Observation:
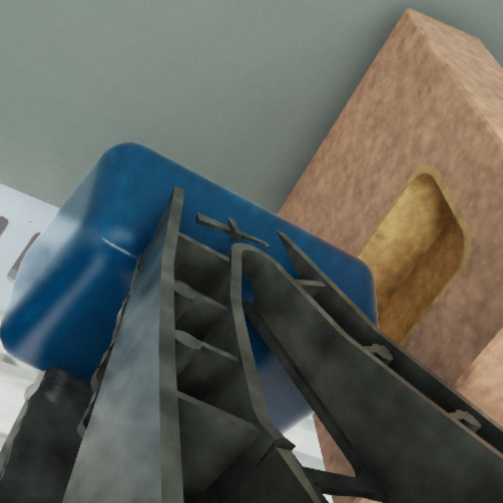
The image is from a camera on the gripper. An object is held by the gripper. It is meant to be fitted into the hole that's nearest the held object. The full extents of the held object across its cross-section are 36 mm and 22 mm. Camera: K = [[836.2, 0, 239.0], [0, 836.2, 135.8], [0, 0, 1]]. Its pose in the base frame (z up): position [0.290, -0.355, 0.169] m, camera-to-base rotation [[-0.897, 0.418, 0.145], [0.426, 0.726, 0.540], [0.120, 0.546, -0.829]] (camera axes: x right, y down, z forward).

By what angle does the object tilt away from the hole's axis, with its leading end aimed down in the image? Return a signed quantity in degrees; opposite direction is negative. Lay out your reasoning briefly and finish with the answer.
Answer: Leading end at [319, 365]
30 mm back along its center line: [165, 293]
If it were straight, that would be at [153, 322]
The difference has a component of 30.8 px up in the image
At about 6.63 px/mm, that's 30.8 / 6.63 = 4.6 mm
Its rear end leans asin(4.6 / 30) = 9° that way, so its leading end points down in the image
So: 9
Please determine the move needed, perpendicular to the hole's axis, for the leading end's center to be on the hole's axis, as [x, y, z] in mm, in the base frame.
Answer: [-7.1, -5.6, -15.8]
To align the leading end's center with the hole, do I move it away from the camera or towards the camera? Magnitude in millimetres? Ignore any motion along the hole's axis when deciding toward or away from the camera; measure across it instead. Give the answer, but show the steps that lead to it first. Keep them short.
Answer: Leading end at [319, 365], hole at [388, 282]
Gap along the axis ≈ 13.2 mm
Pushed straight in, it lands at [385, 382]
Its miss has a component of 20.8 px towards the camera
Scale that way ≈ 3.15 px/mm
Offset = 20.8 / 3.15 = 6.6 mm
So: Away, 6.6 mm
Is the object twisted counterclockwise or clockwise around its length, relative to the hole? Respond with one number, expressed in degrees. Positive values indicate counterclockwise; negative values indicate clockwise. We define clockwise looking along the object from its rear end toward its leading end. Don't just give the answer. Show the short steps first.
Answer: Across its leading end, its midline runs from [318, 318] to [320, 416]
Matched to the hole, that would run from [312, 324] to [328, 410]
So it's rolled about 11° clockwise
So: -11
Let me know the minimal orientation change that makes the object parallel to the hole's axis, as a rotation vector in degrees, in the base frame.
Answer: [-4, -3, 8]
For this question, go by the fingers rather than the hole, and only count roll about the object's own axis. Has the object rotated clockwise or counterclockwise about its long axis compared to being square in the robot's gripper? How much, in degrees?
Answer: Clockwise, 11°
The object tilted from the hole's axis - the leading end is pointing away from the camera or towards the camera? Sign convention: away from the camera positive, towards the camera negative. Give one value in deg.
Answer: 1
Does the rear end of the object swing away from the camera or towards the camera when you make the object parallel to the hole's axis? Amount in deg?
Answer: Away, 1°
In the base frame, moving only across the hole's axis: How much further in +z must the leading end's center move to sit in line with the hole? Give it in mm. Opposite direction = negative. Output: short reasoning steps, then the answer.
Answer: Move down in the image ≈ -16.9 mm, along [0.61, 0.48, 0.63]
Move away from the camera ≈ 6.6 mm, along [0.49, 0.39, -0.78]
z: -16.9 × 0.63 + 6.6 × -0.78 = -15.8 mm
So: -15.8
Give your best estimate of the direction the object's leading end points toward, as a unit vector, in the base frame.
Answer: [-0.51, 0.86, 0.08]
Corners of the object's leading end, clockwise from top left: [264, 362], [380, 268], [390, 368], [260, 459]
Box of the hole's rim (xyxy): [322, 161, 473, 405]
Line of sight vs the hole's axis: 58°
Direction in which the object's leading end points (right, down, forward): [0.83, 0.46, 0.32]
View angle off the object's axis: 59°
